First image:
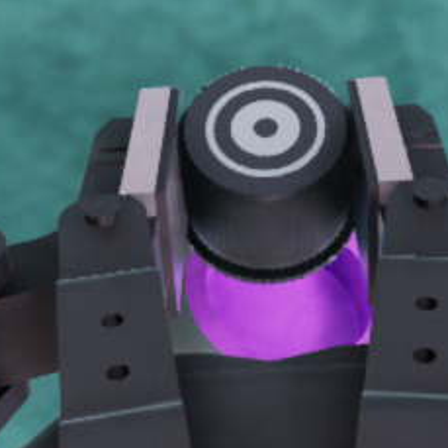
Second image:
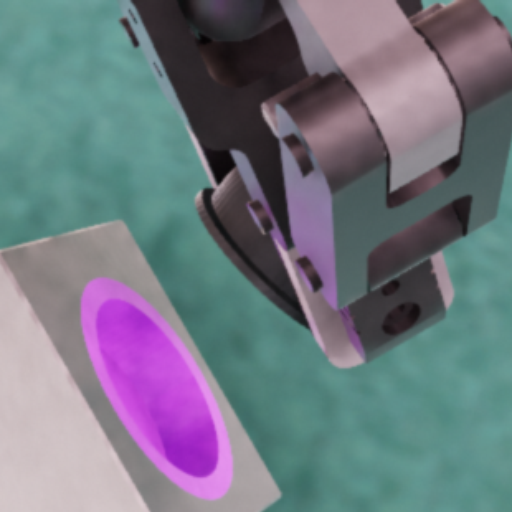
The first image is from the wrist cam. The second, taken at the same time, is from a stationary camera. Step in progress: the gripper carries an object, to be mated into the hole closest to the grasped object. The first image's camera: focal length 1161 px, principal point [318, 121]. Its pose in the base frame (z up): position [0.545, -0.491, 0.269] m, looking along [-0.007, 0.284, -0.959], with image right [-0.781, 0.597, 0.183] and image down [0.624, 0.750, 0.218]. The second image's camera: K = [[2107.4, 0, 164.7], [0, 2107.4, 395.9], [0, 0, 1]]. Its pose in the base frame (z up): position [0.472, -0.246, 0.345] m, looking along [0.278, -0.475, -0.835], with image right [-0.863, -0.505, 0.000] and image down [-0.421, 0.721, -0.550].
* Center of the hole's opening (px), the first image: [290, 288]
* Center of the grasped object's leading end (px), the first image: [268, 204]
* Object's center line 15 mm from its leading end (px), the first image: [266, 153]
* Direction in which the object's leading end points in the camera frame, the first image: [-0.01, 0.61, 0.79]
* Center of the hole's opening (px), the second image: [158, 387]
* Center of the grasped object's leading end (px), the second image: [267, 265]
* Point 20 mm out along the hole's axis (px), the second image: [260, 327]
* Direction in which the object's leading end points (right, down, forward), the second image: [-0.67, 0.67, 0.31]
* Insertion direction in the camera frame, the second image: [-0.80, 0.47, 0.37]
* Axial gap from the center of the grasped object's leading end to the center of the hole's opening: 24.7 mm
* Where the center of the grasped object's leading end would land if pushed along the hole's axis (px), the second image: [144, 340]
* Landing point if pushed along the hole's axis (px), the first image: [242, 286]
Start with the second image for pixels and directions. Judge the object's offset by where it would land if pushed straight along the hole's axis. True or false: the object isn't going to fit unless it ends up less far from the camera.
True
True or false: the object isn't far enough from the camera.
False
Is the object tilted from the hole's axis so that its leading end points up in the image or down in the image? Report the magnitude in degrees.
Down, 13.5°
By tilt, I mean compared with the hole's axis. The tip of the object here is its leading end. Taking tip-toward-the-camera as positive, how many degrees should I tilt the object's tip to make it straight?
-3.4 degrees
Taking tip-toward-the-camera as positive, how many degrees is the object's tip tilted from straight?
3.4 degrees
